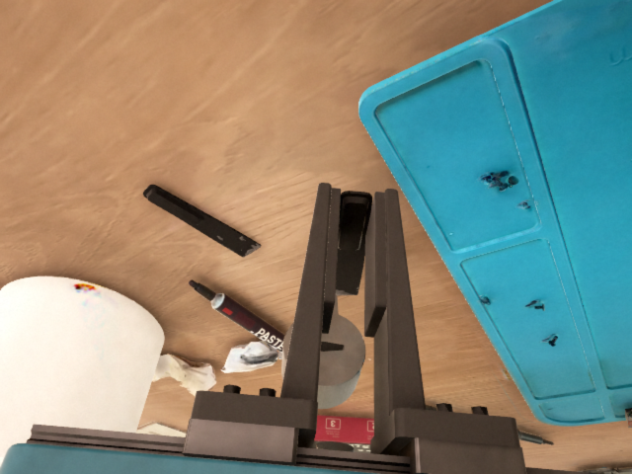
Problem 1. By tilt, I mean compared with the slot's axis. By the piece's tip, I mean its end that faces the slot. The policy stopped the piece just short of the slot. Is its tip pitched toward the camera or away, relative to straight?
Its tip is pitched away from the camera.
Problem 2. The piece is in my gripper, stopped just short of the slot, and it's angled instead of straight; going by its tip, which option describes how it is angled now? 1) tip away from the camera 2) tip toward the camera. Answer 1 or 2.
1
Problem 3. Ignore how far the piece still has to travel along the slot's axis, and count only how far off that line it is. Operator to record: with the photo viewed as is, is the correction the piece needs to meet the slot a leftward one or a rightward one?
Leftward
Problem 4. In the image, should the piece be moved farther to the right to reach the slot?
No
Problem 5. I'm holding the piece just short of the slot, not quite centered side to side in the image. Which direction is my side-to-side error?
Rightward.
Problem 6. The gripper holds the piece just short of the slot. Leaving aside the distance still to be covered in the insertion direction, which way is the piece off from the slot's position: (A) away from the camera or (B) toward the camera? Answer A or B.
A
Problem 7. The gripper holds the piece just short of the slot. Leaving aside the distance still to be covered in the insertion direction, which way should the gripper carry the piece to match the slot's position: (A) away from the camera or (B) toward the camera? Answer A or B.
B
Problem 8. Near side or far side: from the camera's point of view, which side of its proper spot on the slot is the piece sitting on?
Far side
